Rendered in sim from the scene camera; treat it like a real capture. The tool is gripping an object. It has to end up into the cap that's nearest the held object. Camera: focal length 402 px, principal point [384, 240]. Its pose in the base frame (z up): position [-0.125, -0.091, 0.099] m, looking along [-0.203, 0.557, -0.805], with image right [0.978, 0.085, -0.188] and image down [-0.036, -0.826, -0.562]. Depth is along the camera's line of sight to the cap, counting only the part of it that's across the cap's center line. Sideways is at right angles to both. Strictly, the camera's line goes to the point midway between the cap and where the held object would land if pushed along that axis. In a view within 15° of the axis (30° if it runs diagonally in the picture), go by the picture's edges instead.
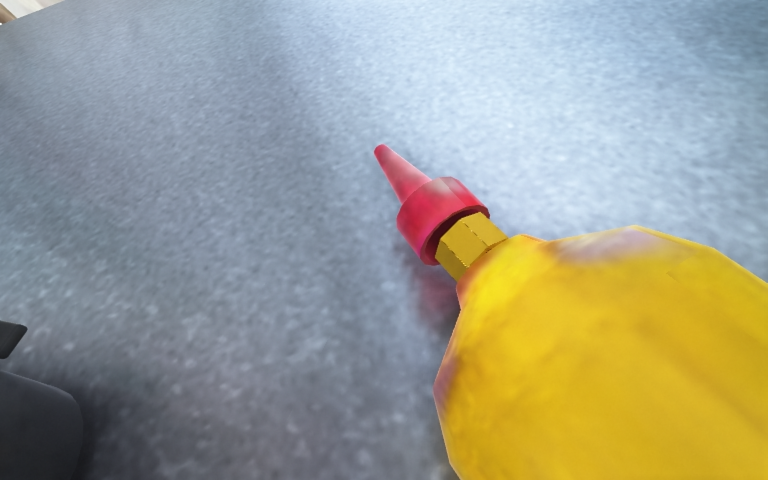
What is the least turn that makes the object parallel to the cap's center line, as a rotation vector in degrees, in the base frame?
[1, 0, -4]
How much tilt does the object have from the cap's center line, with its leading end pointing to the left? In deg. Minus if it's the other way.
+4
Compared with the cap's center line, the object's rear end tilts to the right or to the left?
Right
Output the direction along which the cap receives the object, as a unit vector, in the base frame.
[-0.54, 0.84, 0.01]
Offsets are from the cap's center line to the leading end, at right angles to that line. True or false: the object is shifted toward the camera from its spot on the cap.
True
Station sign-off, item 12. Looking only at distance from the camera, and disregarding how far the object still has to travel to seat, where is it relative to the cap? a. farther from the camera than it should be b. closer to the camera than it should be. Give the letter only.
b
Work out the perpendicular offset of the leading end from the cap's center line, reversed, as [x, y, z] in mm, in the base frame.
[-0.2, -0.1, -2.1]
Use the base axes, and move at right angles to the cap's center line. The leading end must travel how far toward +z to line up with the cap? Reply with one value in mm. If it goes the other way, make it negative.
-2
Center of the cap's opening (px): [455, 236]
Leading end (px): [462, 238]
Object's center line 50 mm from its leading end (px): [662, 440]
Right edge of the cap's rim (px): [483, 213]
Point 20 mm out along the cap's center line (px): [508, 301]
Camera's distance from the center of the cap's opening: 9.7 cm
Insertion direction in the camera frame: [-0.46, -0.68, 0.57]
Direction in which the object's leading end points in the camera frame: [-0.52, -0.64, 0.57]
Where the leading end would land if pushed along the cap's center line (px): [455, 230]
